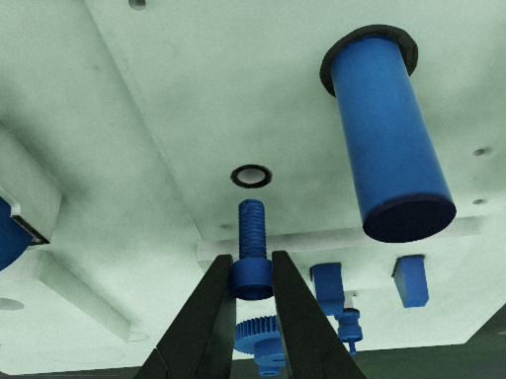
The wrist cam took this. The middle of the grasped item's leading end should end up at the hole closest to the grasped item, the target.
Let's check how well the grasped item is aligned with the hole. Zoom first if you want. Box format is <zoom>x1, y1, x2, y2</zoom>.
<zoom>160, 130, 340, 310</zoom>
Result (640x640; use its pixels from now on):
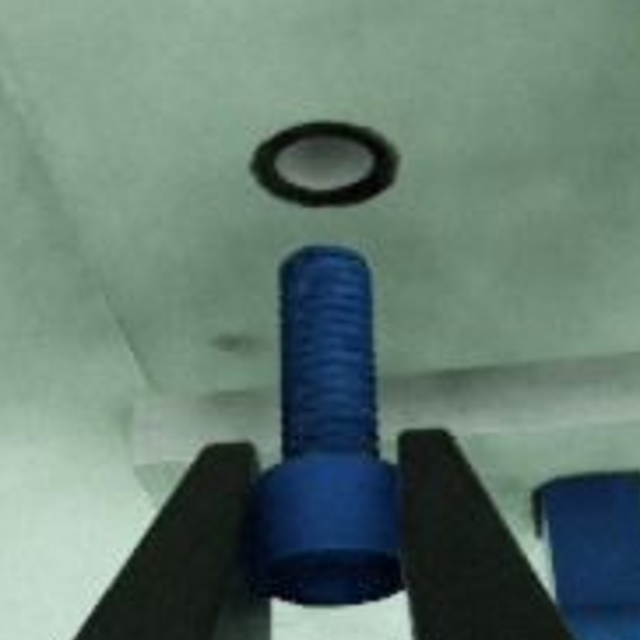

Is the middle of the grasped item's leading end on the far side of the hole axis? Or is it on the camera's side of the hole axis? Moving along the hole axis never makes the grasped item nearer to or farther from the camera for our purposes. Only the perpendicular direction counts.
far side

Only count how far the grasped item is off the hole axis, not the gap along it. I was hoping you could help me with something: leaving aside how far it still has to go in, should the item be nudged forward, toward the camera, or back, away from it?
forward

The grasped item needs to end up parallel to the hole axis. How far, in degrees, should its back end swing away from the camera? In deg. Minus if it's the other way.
-0.1

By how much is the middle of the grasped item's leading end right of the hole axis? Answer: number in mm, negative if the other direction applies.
-0.4
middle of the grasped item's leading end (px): (324,270)
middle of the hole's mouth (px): (324,167)
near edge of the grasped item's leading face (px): (323,244)
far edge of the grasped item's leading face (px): (325,294)
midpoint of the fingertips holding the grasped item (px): (347,456)
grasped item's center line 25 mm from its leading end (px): (333,545)
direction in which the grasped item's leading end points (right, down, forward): [-0.03, -0.82, 0.57]
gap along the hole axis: 8.1 mm
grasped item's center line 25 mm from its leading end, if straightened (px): (335,545)
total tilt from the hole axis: 0.3°
